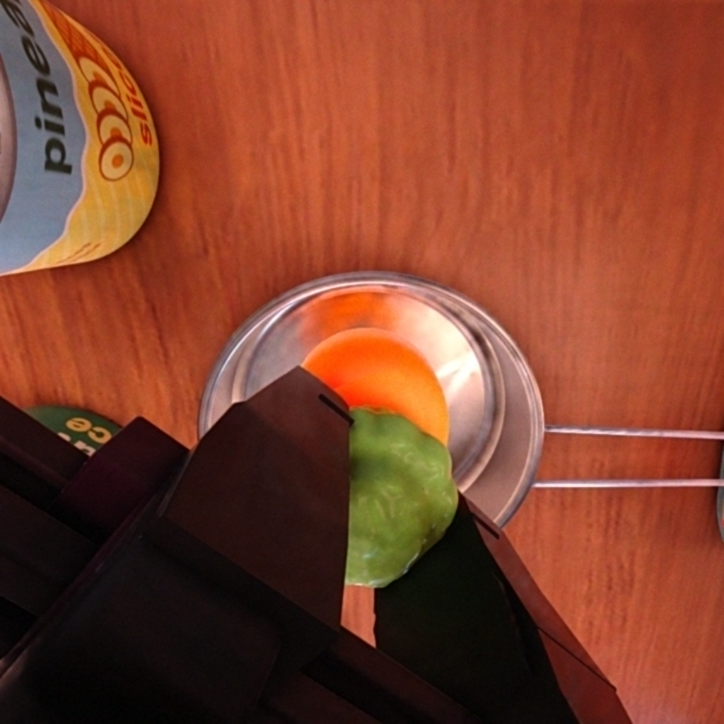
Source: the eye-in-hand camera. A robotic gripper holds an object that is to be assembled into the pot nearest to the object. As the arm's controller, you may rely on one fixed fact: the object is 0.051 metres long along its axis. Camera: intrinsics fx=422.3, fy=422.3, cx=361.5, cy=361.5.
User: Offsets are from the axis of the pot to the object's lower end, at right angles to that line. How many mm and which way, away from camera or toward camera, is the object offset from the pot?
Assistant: 17 mm toward the camera.
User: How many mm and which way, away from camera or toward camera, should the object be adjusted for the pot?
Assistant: 17 mm away from the camera.
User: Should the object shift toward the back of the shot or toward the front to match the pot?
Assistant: Toward the back
